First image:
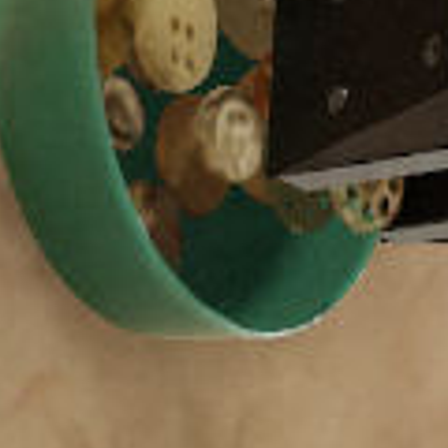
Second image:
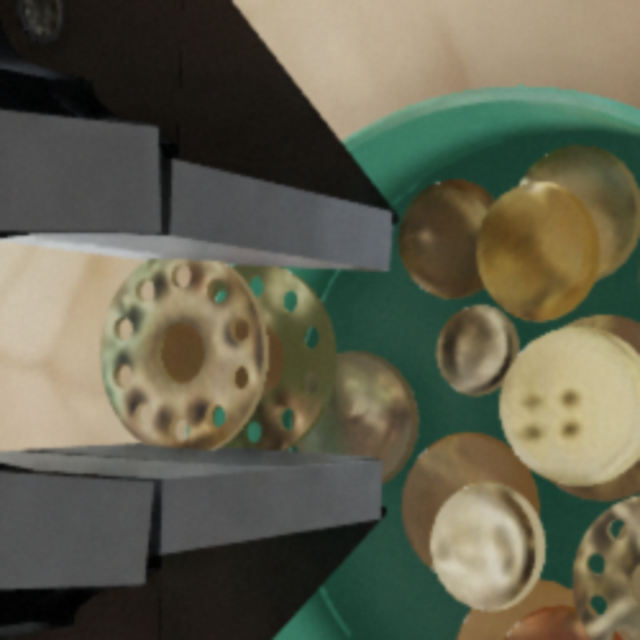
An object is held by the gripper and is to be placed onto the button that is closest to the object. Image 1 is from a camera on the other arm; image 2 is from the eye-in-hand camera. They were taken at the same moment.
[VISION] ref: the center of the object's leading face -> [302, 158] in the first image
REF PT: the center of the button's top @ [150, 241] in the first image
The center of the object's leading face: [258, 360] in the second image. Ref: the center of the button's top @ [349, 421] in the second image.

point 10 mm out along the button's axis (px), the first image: [206, 236]
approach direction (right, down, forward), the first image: [-0.81, 0.01, 0.58]
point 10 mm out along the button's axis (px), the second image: [302, 422]
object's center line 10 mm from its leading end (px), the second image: [190, 357]
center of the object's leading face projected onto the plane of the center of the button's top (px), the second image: [406, 366]
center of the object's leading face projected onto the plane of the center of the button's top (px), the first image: [127, 175]
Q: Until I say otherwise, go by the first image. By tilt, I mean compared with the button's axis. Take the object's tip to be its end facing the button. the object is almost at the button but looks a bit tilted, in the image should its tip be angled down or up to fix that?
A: its tip should be angled down.
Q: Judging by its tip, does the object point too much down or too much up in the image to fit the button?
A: up
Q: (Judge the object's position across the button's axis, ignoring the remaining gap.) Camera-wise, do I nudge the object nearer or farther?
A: farther
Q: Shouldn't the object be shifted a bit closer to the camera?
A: No
